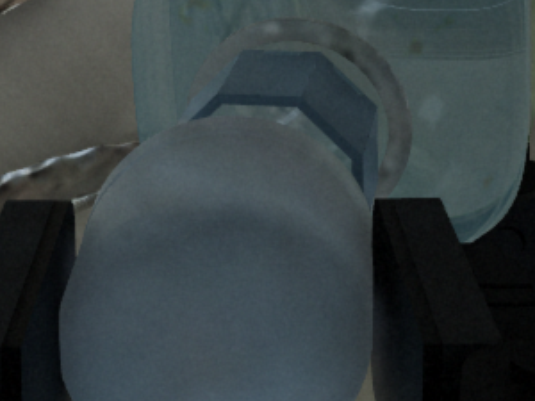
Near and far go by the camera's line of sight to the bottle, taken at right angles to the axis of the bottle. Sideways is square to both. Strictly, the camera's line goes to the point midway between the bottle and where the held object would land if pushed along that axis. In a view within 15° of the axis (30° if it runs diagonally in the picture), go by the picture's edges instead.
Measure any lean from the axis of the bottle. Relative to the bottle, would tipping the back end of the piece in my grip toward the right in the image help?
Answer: No
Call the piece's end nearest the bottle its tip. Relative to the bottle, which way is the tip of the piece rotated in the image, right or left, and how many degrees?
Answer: Left, 12 degrees
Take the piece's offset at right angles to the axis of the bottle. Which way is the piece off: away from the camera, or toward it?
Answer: toward
